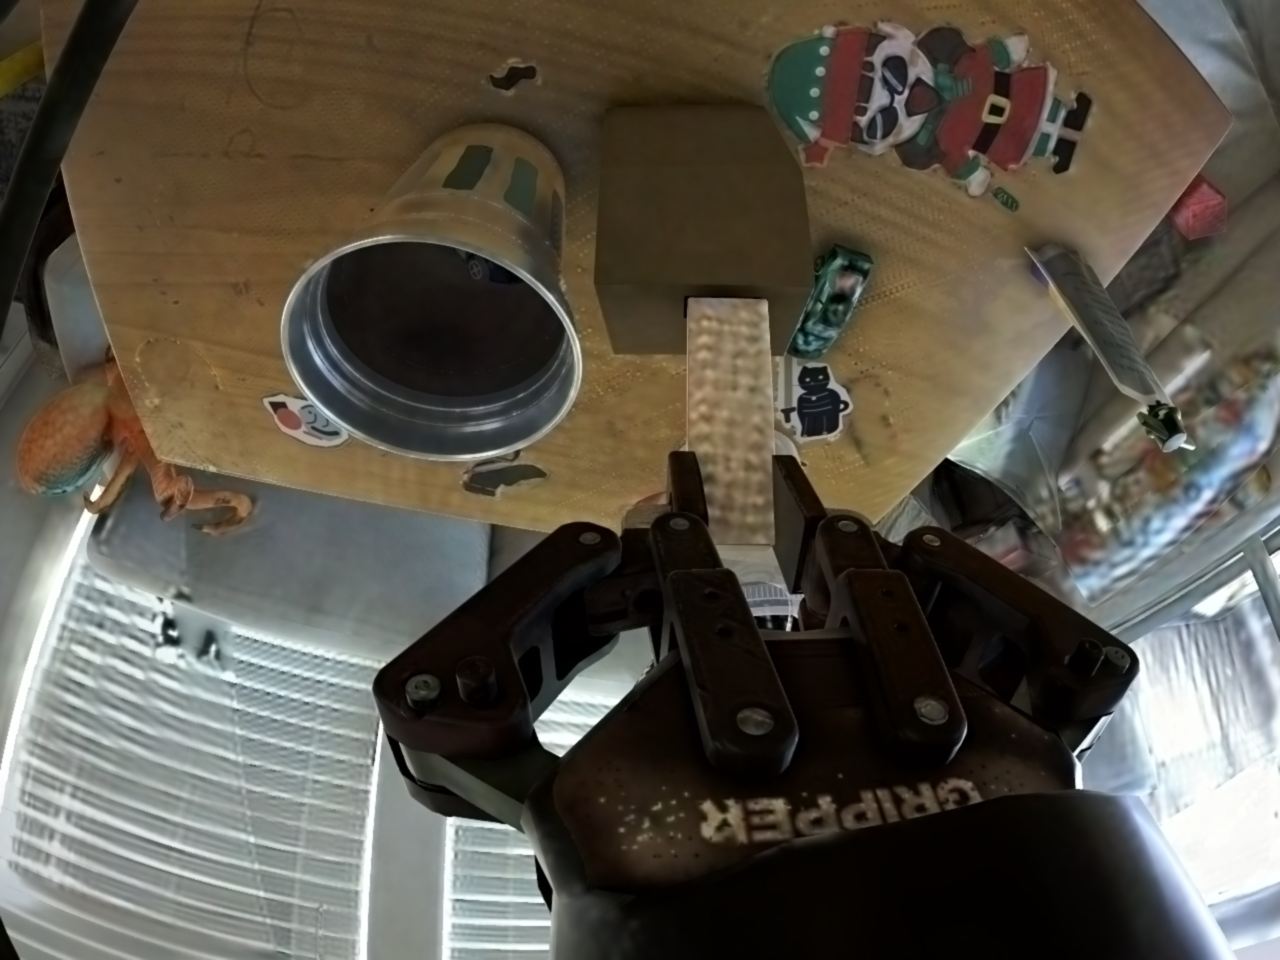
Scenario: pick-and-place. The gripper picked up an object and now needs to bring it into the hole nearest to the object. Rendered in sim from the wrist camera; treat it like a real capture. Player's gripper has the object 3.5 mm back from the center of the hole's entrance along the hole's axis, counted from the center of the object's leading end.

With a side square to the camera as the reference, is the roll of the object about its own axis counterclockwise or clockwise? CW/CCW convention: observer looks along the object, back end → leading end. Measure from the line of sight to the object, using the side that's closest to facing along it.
Clockwise

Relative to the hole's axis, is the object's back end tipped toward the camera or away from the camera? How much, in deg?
4.0 degrees toward

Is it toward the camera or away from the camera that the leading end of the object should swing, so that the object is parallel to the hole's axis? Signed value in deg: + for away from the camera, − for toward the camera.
-4.0

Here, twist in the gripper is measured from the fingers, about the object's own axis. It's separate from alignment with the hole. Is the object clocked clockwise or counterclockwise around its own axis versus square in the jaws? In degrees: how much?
5.3 degrees counterclockwise

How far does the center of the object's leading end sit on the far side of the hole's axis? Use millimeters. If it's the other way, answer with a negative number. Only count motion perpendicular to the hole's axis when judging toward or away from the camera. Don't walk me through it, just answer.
-6.6

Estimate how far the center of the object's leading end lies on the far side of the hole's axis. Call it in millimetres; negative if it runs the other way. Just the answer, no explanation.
-6.6

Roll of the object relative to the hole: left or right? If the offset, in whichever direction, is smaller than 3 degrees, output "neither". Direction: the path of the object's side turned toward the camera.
neither
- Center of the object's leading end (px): (726, 309)
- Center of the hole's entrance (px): (724, 308)
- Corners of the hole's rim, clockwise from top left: (683, 295), (769, 297), (762, 319), (683, 318)
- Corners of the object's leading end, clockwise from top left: (687, 296), (767, 298), (761, 321), (686, 319)
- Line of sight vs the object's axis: 60.5 degrees
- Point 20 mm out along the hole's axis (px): (726, 364)
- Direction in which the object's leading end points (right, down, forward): [0.03, -0.97, 0.23]
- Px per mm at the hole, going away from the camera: 1.3
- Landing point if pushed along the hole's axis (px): (725, 299)
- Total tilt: 4.0 degrees
